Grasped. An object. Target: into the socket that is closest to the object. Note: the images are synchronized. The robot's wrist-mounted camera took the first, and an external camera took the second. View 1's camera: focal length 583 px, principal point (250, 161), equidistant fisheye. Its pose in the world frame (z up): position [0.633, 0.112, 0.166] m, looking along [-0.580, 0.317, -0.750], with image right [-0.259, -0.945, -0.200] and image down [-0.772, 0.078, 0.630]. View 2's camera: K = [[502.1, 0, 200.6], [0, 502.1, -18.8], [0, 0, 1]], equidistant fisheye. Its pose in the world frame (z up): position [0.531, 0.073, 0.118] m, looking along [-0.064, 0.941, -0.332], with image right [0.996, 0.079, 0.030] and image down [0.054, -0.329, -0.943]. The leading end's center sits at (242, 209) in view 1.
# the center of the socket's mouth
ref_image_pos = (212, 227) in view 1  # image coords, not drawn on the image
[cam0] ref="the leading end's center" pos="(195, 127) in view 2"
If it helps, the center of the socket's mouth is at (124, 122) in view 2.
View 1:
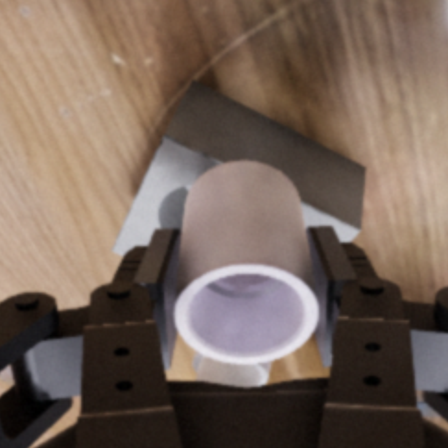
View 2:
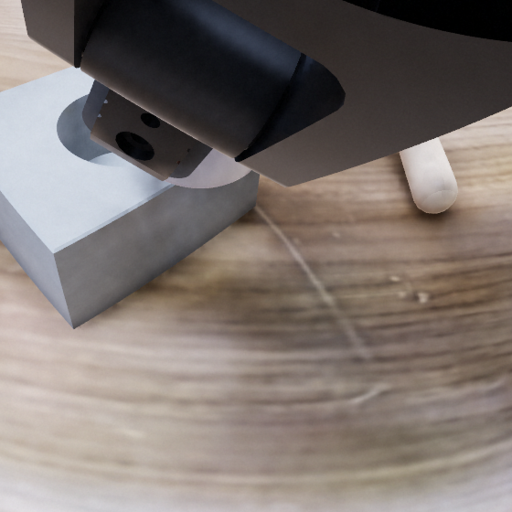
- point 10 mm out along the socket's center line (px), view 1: (205, 248)
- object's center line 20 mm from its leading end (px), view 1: (244, 253)
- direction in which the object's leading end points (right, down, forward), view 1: [-0.03, -0.51, 0.86]
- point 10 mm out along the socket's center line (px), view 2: (123, 93)
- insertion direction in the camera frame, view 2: [-0.03, 0.94, 0.33]
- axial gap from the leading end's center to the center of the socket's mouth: 15.6 mm
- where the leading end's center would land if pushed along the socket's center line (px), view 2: (194, 177)
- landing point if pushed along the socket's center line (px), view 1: (253, 175)
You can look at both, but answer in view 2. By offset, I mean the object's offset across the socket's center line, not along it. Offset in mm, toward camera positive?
24.2 mm
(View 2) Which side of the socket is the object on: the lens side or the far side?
the lens side
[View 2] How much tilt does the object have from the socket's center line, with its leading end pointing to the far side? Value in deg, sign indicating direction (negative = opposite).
16
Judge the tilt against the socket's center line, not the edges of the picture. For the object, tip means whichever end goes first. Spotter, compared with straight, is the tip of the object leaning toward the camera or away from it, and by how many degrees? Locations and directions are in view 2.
Away from the camera, 16°
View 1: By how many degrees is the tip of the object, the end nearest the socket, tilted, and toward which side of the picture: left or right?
10° to the left
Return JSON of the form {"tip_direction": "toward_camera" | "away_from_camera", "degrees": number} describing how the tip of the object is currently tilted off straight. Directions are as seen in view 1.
{"tip_direction": "away_from_camera", "degrees": 13}
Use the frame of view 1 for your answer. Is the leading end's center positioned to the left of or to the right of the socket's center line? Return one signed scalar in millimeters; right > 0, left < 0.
7.4
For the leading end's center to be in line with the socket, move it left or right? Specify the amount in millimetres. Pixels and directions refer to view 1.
7.4 mm left
